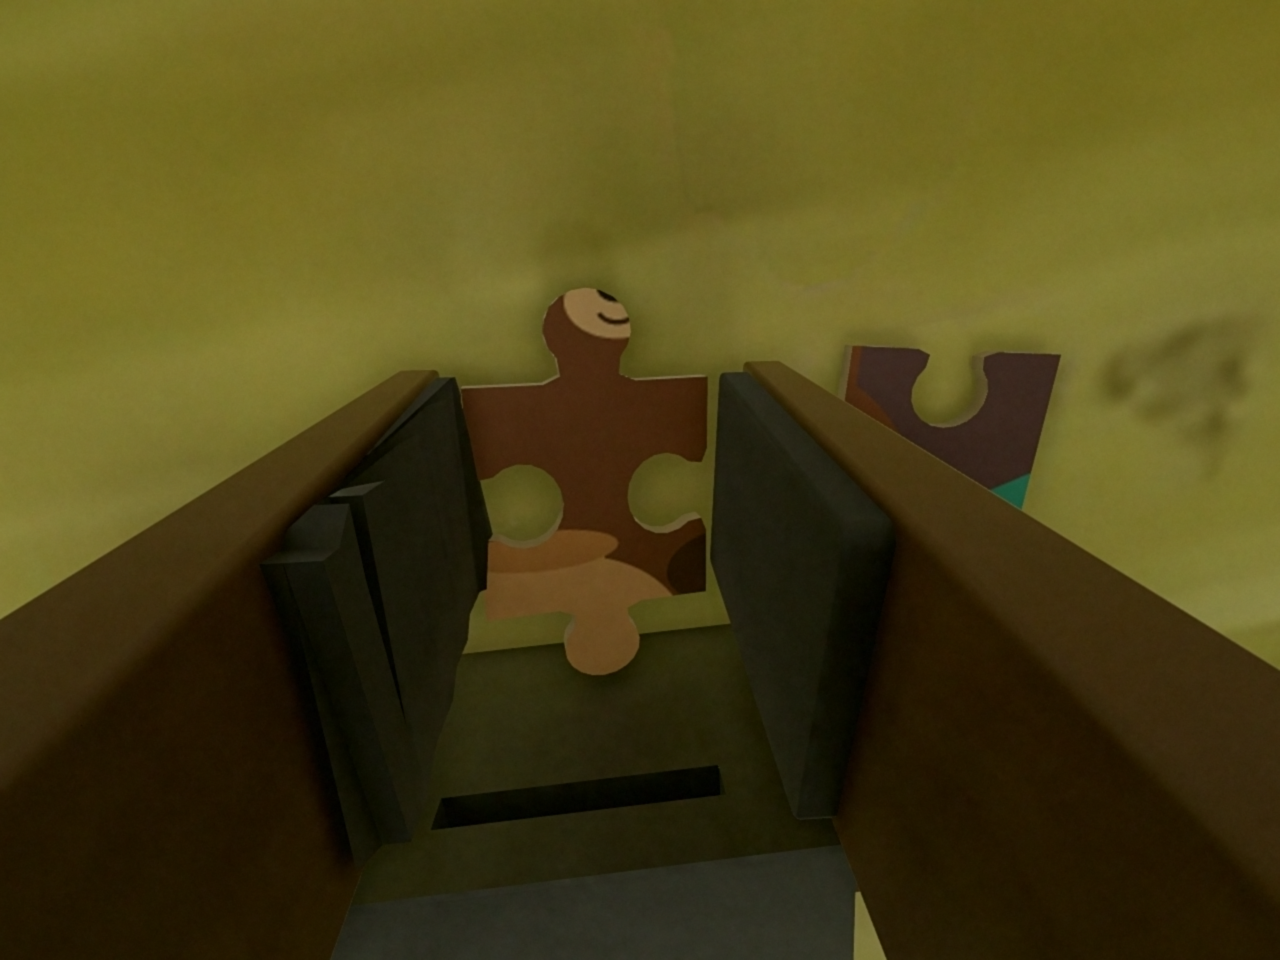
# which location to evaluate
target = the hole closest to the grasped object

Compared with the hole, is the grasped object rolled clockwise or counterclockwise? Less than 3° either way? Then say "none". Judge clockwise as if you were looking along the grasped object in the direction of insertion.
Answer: Counterclockwise
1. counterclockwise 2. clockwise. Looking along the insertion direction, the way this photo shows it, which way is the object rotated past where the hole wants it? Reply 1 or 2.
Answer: 1
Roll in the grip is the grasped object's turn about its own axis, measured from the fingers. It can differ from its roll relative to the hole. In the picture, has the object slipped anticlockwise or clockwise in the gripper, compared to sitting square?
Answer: anticlockwise
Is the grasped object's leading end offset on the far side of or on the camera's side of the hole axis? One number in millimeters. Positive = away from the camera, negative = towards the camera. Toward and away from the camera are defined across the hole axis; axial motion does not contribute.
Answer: 18.8
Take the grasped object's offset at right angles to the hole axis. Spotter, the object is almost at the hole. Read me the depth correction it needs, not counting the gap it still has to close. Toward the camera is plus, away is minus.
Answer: +18.8 mm
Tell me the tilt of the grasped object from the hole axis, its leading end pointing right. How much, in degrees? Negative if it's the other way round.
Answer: -4
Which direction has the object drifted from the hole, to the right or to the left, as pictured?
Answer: It has drifted to the right.
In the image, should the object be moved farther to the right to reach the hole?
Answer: No
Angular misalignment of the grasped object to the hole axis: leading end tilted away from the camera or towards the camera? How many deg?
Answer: Towards, 1°
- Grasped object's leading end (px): (603, 669)
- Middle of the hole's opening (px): (579, 796)
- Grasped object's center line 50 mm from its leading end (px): (584, 288)
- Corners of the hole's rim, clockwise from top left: (441, 798), (718, 764), (725, 794), (430, 830)
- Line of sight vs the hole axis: 44°
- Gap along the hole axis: 1.7 mm
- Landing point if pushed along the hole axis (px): (604, 679)
